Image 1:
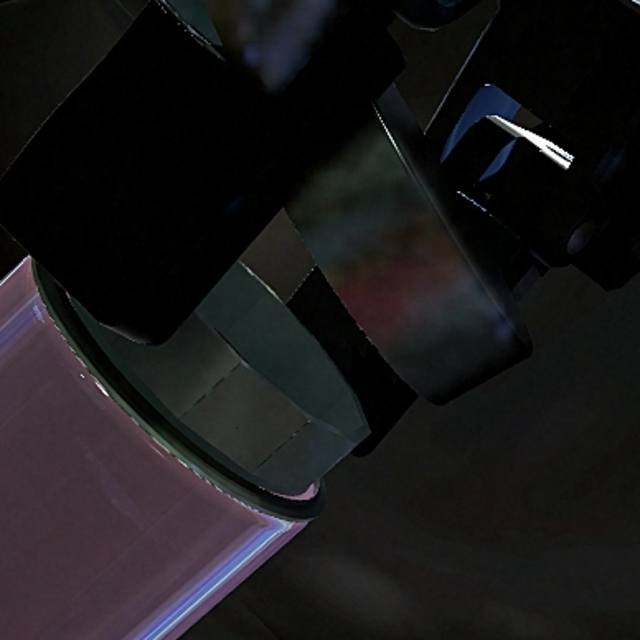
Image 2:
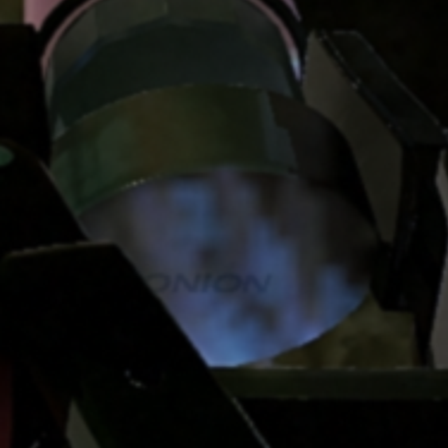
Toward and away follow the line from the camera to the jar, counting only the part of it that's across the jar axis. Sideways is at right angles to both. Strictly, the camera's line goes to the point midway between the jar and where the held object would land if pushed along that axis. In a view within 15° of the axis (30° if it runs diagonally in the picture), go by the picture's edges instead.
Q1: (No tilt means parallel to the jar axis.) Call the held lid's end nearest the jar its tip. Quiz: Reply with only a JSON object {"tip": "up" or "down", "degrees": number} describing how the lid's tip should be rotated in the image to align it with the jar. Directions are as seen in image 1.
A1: {"tip": "down", "degrees": 11}
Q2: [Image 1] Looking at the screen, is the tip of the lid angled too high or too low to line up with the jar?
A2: Too high
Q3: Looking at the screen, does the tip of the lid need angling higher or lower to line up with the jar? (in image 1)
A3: Lower
